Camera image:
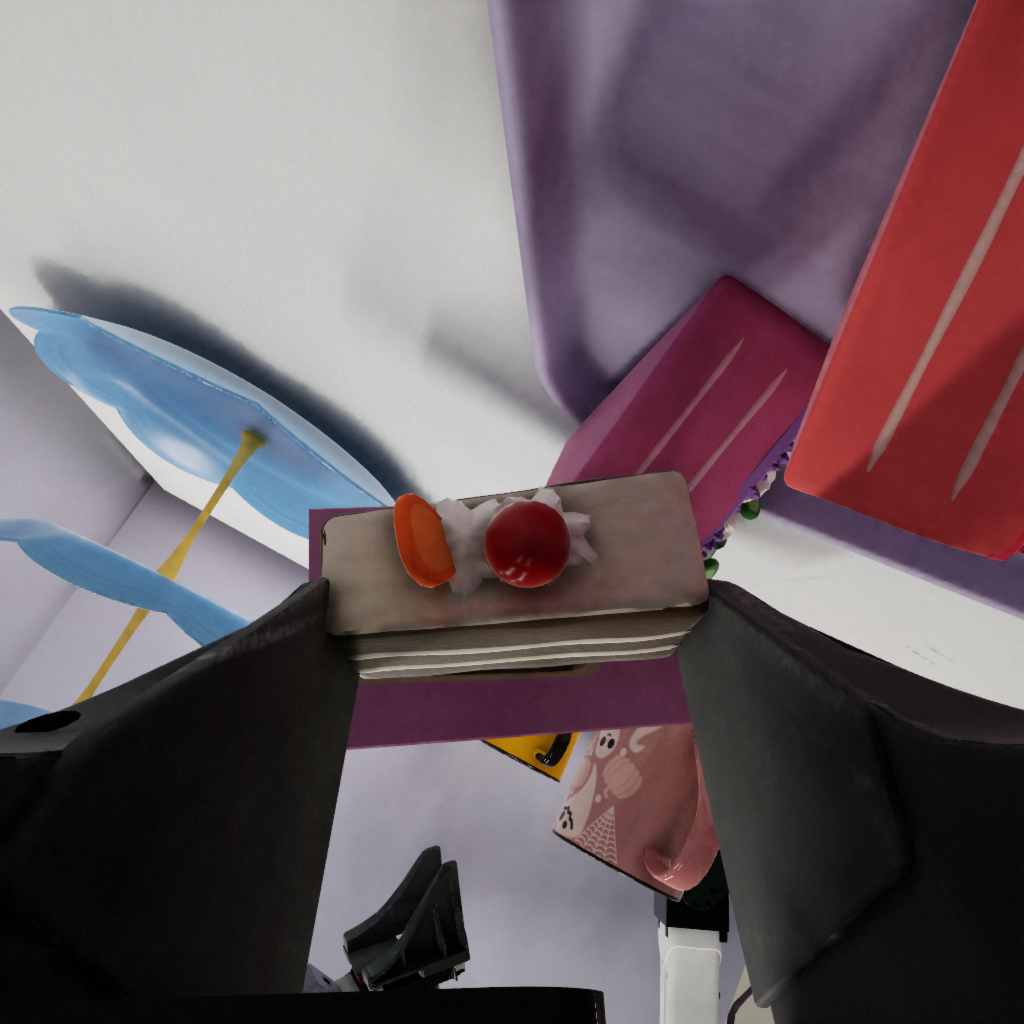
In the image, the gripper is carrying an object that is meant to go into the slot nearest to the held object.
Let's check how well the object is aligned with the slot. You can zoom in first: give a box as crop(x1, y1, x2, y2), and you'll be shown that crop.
crop(220, 330, 760, 870)
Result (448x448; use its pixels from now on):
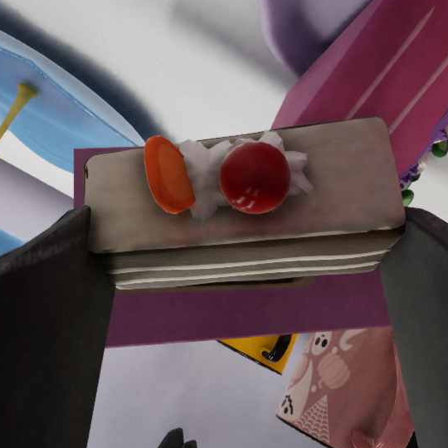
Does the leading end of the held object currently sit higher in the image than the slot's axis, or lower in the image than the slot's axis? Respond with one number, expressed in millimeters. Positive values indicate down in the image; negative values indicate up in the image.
4.4
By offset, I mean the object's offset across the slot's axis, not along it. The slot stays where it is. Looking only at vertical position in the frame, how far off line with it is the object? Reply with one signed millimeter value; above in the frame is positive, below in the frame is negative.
-4.4 mm
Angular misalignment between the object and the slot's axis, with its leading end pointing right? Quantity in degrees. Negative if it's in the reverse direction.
7
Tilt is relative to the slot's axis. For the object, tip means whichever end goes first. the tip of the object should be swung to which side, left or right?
left
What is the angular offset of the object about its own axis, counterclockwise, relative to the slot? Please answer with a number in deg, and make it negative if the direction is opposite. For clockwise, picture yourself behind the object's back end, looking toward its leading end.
1
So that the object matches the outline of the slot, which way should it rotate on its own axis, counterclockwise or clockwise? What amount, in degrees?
Clockwise, 1°
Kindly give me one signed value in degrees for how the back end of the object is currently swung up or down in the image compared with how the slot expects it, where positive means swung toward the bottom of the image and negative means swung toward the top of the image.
-8°
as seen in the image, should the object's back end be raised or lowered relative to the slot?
it should be lowered.
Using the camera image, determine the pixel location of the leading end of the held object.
(241, 232)
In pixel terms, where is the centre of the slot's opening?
(212, 247)
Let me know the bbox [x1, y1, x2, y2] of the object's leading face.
[115, 175, 367, 289]
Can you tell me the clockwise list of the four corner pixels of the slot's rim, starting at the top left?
(117, 212), (298, 203), (305, 281), (119, 293)
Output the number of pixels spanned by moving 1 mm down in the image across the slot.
2.7
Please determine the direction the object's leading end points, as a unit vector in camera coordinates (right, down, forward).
[-0.01, 0.40, 0.92]
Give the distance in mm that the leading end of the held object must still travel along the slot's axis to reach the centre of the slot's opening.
Hard to tell when looking along the axis: roughly 53 to 77 mm. A side view would help.
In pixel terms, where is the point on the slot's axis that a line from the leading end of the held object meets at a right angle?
(233, 215)
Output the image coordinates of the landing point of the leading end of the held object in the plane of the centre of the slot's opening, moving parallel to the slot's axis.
(217, 259)
